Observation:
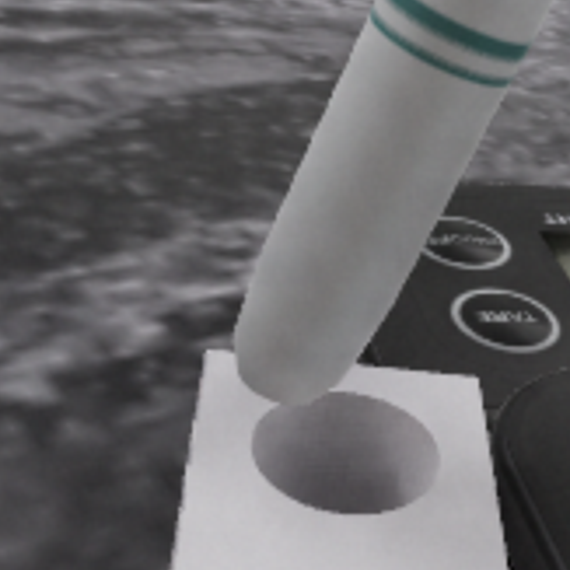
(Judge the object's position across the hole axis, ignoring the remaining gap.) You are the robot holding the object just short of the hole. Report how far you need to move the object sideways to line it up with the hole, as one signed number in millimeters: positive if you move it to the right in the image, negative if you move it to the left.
+6.5 mm
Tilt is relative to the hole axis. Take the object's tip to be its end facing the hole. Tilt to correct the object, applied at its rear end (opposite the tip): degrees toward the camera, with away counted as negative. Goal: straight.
5.0°
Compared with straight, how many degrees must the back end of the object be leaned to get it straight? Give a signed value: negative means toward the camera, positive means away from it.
-5.0°
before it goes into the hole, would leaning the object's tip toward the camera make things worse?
yes
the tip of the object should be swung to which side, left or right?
right
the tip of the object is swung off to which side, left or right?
left
